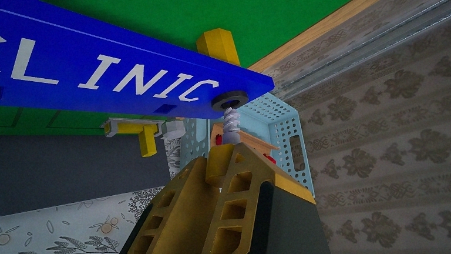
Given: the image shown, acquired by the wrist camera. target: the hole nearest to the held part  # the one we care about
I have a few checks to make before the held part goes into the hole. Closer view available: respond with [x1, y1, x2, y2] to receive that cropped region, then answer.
[190, 90, 300, 200]
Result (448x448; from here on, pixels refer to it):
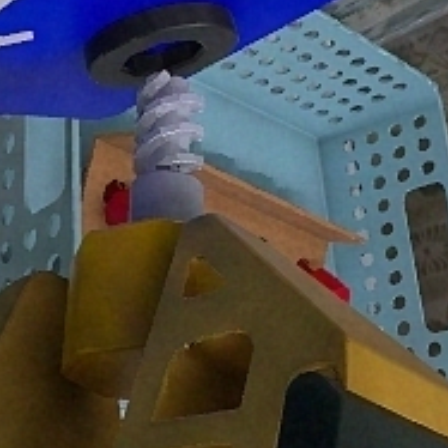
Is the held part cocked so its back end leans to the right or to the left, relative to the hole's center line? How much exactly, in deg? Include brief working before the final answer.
Leading end at (170, 85)
30 mm back along its center line: (164, 270)
If it were straight, that would be at (221, 279)
The difference has a component of 51.4 px to the left
At about 7.2 px/mm, that's 51.4 / 7.2 = 7.1 mm
Its back end leans asin(7.1 / 30) = 14° that way, so its leading end points to the right
Final answer: 14° left
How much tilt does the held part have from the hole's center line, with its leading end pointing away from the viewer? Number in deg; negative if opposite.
+17
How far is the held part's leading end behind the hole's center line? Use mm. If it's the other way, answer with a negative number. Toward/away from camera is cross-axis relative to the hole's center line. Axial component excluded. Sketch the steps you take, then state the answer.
Leading end at (170, 85), hole at (163, 58)
Gap along the axis ≈ 5.4 mm
Pushed straight in, it lands at (162, 52)
Its miss has a component of 6.5 px toward the viewer
Scale that way ≈ 2.17 px/mm
Offset = 6.5 / 2.17 = 3.0 mm
Final answer: -3.0
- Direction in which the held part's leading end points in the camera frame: [0.04, -0.87, 0.50]
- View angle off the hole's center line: 71°
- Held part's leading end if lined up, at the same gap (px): (172, 91)
